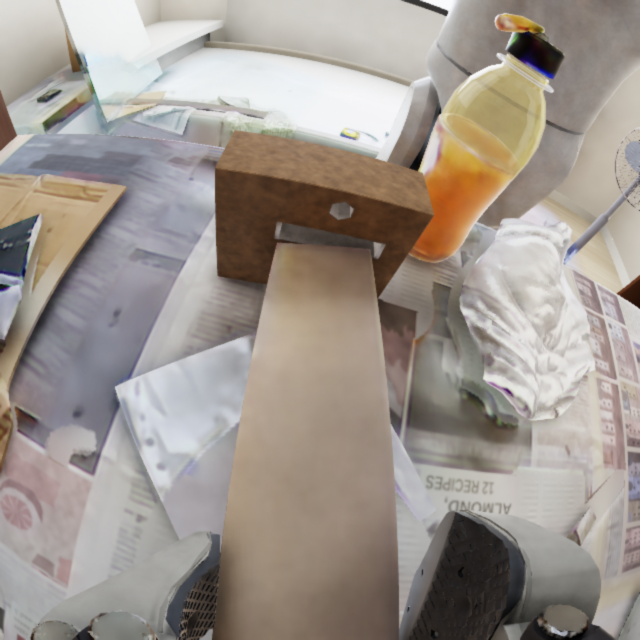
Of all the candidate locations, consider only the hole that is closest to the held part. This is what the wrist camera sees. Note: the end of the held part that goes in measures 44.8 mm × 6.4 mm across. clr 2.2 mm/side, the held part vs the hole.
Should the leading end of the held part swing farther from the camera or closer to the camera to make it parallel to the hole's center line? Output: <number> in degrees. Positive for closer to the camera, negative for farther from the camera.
13.3
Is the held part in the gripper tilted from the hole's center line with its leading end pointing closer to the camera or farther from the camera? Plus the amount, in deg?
farther, 13.3°
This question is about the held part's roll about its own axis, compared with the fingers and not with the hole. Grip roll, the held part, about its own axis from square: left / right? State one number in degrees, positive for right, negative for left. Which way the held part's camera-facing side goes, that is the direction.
-2.5
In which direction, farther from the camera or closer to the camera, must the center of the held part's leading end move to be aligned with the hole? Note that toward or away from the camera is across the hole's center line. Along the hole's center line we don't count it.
closer
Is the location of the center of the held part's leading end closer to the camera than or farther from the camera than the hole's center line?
farther
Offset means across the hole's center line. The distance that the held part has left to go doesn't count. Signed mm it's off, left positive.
2.8 mm
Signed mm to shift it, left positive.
-2.8 mm
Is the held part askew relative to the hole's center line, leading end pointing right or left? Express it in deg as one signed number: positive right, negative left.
-1.2
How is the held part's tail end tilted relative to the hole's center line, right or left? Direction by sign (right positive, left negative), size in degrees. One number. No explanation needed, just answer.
1.2
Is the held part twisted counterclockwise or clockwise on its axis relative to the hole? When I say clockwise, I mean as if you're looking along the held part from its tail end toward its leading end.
counterclockwise
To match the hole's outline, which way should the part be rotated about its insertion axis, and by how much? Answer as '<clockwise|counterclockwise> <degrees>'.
clockwise 8.7
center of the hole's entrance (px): (330, 240)
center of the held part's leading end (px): (323, 249)
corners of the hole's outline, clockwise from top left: (281, 223), (382, 244), (374, 257), (278, 238)
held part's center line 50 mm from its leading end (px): (321, 328)
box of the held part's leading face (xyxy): [277, 240, 370, 259]
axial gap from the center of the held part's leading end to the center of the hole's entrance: 3.8 mm
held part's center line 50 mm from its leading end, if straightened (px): (317, 344)
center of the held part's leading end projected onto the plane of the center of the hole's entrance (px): (324, 244)
